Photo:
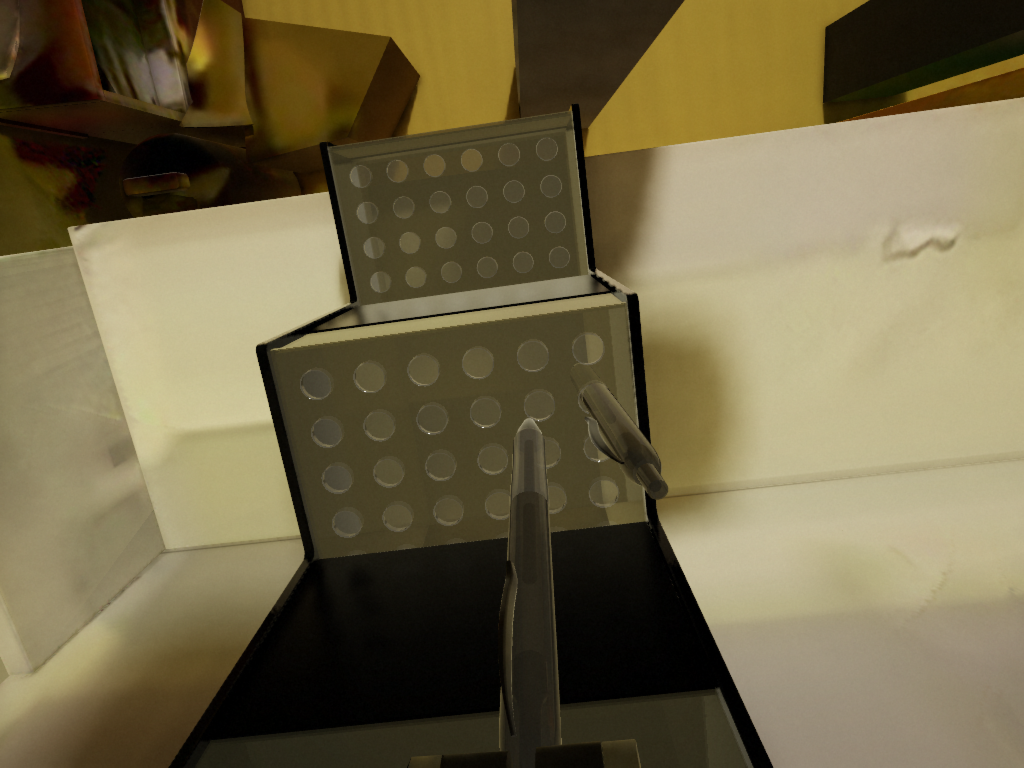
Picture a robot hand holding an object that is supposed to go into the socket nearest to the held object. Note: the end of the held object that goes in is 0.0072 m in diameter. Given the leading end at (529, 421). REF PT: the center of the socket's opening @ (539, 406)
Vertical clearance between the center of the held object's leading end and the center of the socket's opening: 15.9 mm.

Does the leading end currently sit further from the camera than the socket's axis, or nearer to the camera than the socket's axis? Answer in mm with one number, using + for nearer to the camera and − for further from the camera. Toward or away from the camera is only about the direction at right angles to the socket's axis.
-0.5

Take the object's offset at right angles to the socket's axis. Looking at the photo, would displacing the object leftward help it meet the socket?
No

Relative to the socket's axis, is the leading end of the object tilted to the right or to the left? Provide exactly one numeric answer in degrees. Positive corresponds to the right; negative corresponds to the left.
1

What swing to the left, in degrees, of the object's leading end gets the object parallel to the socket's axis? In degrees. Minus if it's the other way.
1

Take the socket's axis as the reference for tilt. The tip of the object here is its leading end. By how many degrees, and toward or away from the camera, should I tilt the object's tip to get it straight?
6 degrees, away from the camera.

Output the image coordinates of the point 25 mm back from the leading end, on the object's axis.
(529, 455)

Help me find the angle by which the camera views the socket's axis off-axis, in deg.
18

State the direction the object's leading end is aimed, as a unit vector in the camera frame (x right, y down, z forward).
[0.02, -0.36, 0.93]

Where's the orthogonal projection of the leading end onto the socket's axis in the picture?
(540, 420)

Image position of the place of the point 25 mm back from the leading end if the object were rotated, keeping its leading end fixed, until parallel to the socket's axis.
(529, 447)

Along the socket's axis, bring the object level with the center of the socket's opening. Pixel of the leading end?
(528, 408)
